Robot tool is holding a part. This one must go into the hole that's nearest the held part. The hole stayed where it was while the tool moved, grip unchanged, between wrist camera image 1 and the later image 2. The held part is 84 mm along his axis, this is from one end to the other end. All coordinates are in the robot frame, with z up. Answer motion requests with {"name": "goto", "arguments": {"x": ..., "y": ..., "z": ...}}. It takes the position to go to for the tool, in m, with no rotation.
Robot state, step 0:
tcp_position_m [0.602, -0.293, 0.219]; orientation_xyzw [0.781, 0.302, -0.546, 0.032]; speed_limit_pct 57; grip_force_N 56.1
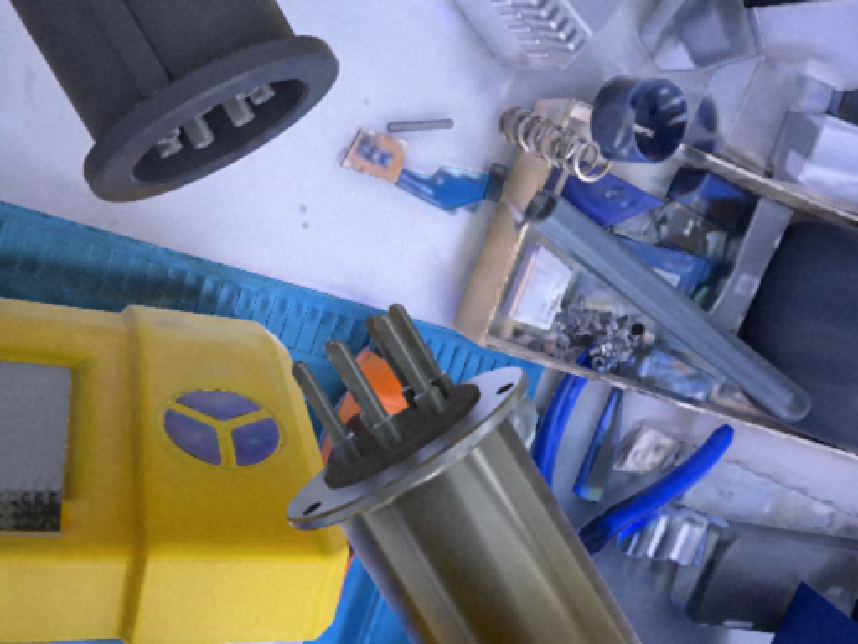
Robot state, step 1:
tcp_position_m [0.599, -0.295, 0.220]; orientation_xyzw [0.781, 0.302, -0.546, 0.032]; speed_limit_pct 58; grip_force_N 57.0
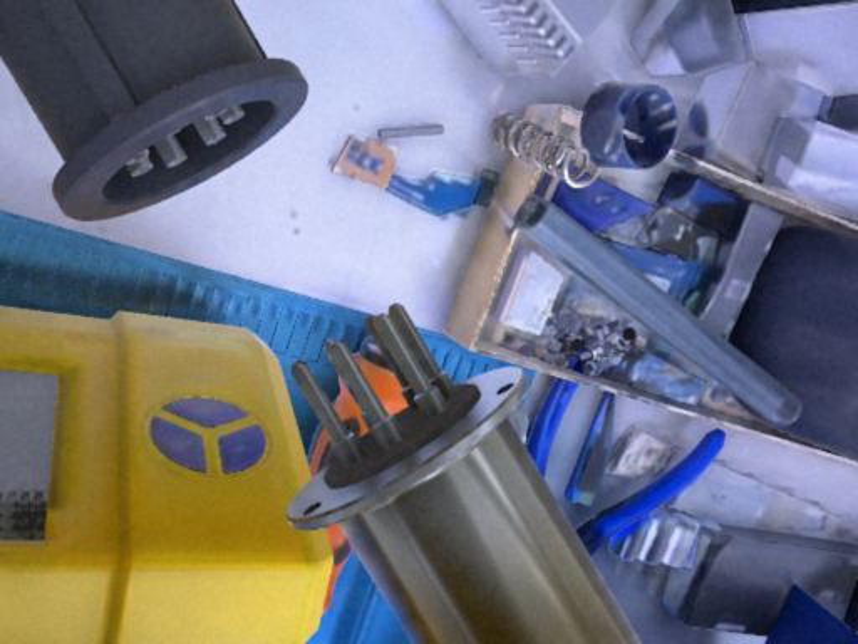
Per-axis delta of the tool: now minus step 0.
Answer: [-0.003, -0.002, 0.001]
